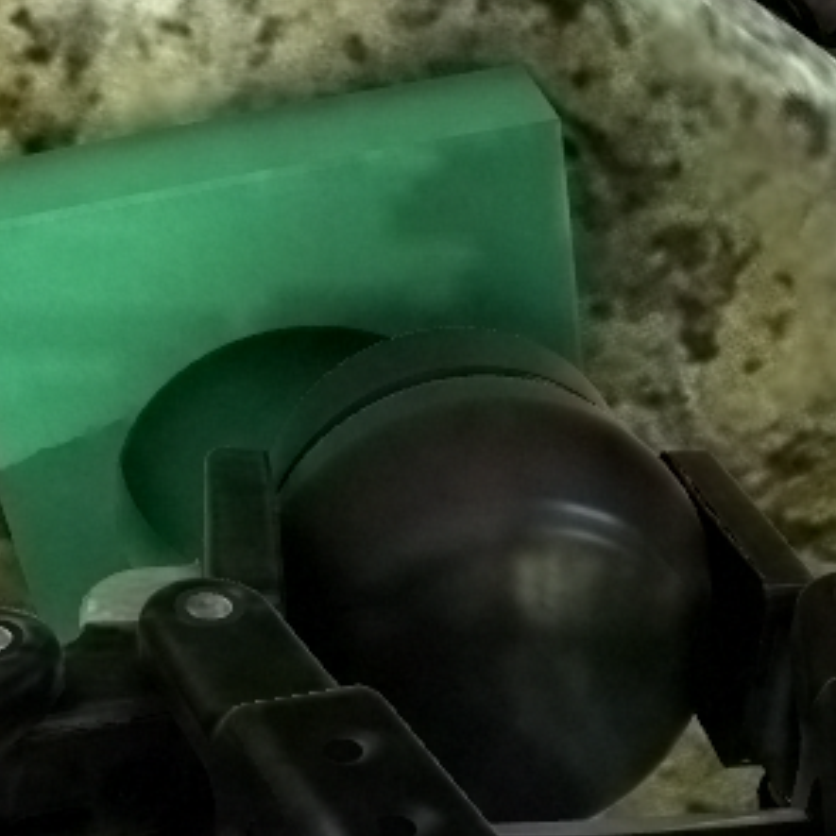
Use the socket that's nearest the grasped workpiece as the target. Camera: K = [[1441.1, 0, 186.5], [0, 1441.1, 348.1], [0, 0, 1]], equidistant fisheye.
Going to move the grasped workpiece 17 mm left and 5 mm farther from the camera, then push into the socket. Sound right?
Not yet. Tilt the grasped workpiece's rear end 4.9° farther from the camera, pivoting on its leading end. Then make that move, and guide it straight in.
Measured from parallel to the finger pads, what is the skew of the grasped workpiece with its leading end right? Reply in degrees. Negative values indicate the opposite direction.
-0.3
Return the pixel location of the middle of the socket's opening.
[310, 503]
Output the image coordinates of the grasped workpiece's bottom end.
[445, 499]
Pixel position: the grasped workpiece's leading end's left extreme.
[261, 536]
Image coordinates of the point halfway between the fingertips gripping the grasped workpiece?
[458, 519]
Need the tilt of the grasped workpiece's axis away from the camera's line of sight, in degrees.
30.5°
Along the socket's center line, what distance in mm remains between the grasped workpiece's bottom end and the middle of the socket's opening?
12 mm
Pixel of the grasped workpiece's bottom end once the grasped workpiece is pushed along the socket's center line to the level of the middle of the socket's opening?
[432, 450]
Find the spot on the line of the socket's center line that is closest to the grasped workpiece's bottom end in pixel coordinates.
[316, 553]
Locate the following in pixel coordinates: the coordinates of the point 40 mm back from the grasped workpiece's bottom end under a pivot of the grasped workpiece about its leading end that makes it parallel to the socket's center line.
[500, 712]
